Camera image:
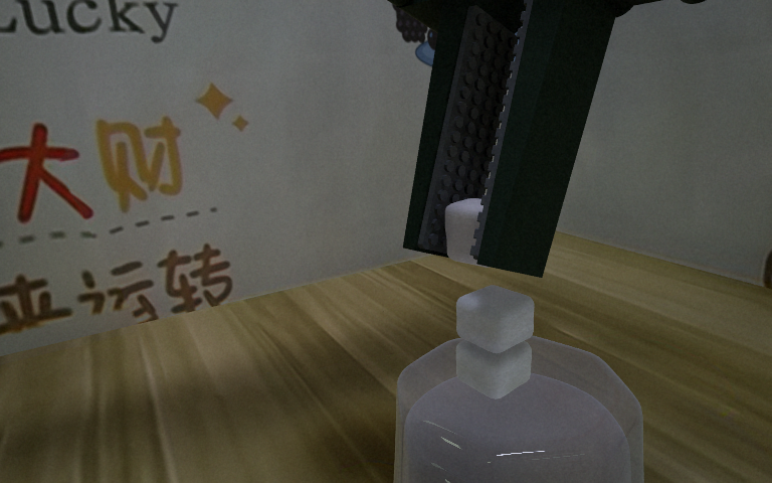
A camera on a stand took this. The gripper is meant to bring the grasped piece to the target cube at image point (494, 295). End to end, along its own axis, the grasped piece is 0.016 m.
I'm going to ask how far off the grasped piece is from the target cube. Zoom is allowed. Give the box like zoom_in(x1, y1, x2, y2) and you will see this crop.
zoom_in(420, 160, 580, 320)
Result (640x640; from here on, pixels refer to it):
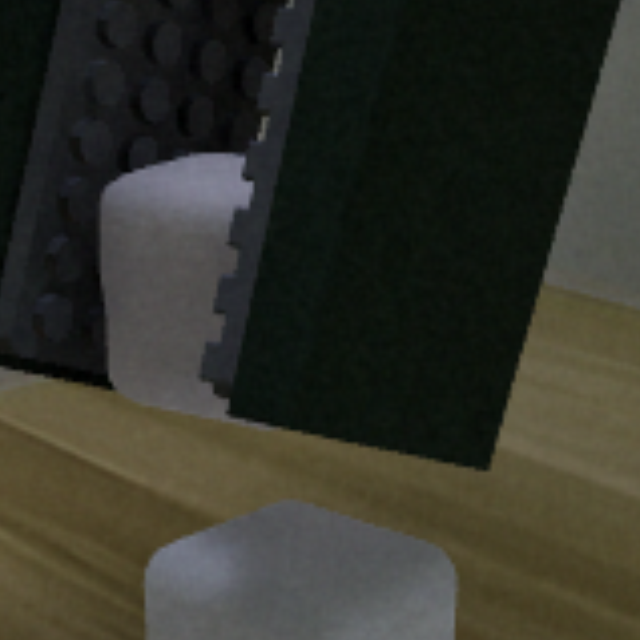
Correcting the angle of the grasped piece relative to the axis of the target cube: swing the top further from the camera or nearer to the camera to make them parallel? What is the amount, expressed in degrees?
0°
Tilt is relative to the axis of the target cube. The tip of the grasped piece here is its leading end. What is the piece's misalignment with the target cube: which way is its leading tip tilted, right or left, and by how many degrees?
Right, 2 degrees
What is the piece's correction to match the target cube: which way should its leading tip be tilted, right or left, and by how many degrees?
Left, 2 degrees
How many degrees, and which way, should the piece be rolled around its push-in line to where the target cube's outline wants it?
7° clockwise.
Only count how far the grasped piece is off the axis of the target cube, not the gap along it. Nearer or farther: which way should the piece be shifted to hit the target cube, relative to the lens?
Nearer
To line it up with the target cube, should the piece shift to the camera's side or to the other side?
the camera's side
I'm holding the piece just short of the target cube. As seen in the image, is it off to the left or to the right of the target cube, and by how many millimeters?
To the left, 4 mm
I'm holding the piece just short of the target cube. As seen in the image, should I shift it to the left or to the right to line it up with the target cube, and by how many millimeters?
To the right, 4 mm
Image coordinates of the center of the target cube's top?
(298, 542)
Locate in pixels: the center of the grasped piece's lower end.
(244, 400)
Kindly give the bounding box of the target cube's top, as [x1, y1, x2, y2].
[139, 486, 460, 607]
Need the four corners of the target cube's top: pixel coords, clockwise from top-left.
(139, 543), (292, 486), (460, 541), (304, 607)
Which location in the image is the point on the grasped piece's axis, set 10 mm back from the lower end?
(237, 260)
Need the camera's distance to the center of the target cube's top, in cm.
14.6 cm
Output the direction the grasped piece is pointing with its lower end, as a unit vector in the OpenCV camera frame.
[0.09, 0.96, 0.27]
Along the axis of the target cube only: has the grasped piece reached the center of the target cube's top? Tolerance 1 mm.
no
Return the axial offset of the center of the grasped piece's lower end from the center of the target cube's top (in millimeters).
8
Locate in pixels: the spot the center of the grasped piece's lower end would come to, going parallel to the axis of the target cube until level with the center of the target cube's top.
(245, 512)
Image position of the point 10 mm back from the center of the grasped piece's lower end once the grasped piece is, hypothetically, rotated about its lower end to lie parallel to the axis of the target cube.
(241, 260)
